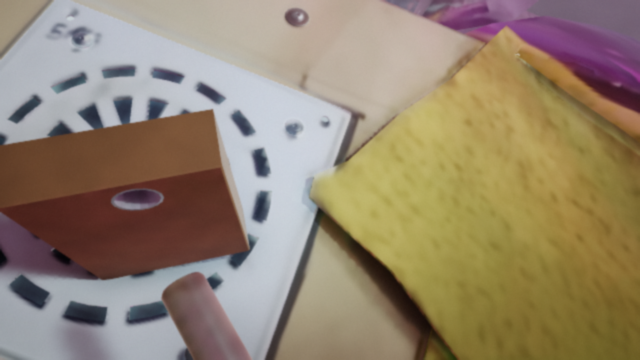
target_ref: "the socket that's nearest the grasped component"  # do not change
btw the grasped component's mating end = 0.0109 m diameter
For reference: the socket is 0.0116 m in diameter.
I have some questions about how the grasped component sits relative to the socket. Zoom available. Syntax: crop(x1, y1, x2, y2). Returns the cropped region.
crop(10, 30, 340, 360)
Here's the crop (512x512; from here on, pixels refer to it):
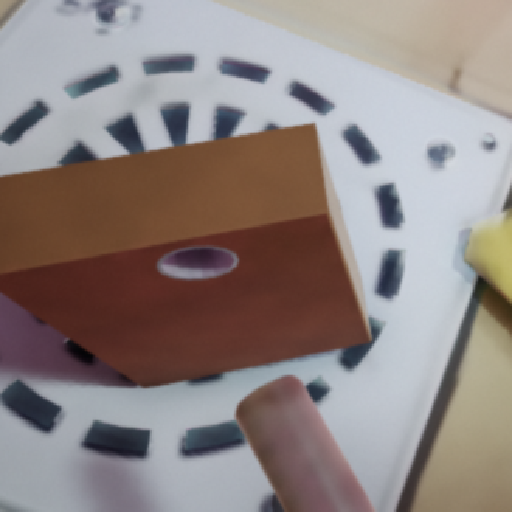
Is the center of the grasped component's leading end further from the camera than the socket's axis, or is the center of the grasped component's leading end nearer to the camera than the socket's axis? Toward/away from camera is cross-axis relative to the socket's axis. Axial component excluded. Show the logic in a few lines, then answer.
Leading end at [265, 393], socket at [198, 263]
Gap along the axis ≈ 26.4 mm
Pushed straight in, it lands at [249, 241]
Its miss has a component of 17.2 px nearer to the camera
Scale that way ≈ 2.59 px/mm
Offset = 17.2 / 2.59 = 6.6 mm
Final answer: nearer
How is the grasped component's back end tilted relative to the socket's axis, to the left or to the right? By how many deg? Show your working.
Leading end at [265, 393]
10 mm back along its center line: [296, 449]
If it were straight, that would be at [272, 458]
The difference has a component of 24.9 px to the right
At about 6.94 px/mm, that's 24.9 / 6.94 = 3.6 mm
Its back end leans asin(3.6 / 10) = 21° that way, so its leading end points to the left
Final answer: right, 21°
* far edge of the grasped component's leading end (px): [265, 403]
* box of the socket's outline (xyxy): [162, 248, 233, 278]
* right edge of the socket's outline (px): [234, 260]
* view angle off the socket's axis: 64°
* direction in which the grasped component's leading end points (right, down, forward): [-0.55, -0.79, 0.28]
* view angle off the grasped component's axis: 75°
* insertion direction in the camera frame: [-0.22, -0.88, 0.41]
